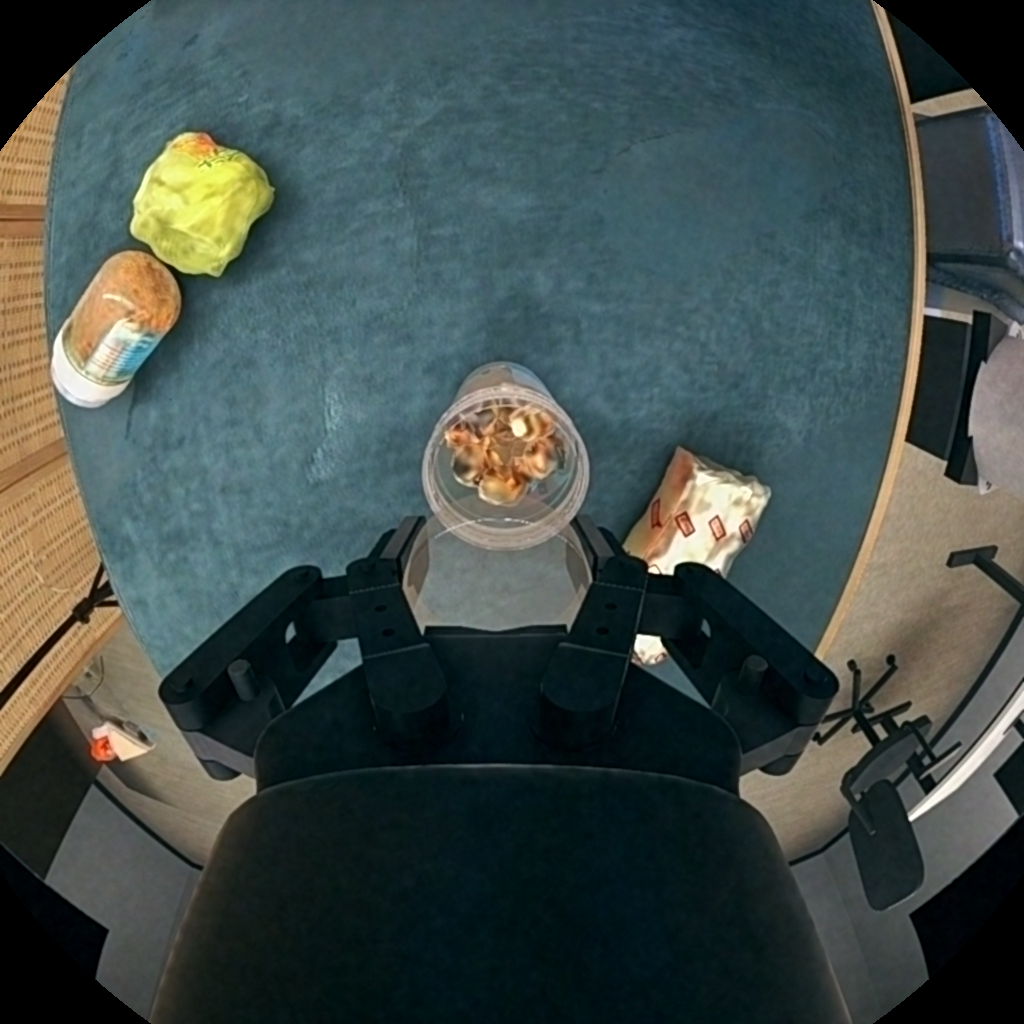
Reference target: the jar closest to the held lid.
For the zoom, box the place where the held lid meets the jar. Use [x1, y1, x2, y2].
[220, 270, 710, 760]
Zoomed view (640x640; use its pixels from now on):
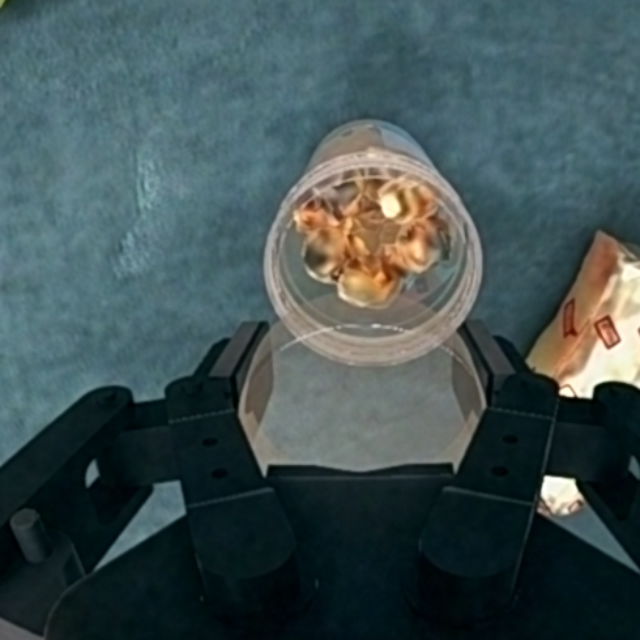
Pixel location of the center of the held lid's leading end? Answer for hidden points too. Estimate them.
(362, 395)
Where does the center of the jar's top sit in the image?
(373, 271)
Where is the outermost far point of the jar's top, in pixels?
(375, 367)
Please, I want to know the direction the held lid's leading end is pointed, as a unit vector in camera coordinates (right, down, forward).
[-0.04, -0.44, 0.90]
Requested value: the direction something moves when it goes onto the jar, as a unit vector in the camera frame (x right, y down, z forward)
[-0.03, -0.43, 0.90]
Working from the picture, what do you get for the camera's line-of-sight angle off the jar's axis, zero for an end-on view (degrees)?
21
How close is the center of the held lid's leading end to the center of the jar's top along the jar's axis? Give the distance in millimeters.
18.5 mm
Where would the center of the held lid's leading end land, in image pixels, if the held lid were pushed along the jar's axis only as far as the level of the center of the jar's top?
(362, 356)
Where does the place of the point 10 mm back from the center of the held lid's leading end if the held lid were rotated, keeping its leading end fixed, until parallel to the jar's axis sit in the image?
(362, 420)
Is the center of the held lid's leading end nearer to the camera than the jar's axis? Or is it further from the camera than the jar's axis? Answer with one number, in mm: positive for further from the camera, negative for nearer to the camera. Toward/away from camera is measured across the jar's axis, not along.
+24.1
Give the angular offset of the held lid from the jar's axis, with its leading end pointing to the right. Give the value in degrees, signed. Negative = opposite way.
0
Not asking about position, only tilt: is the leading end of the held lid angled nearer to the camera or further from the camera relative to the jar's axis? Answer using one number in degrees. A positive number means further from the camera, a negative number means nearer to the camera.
0
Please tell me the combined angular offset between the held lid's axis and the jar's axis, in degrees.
0
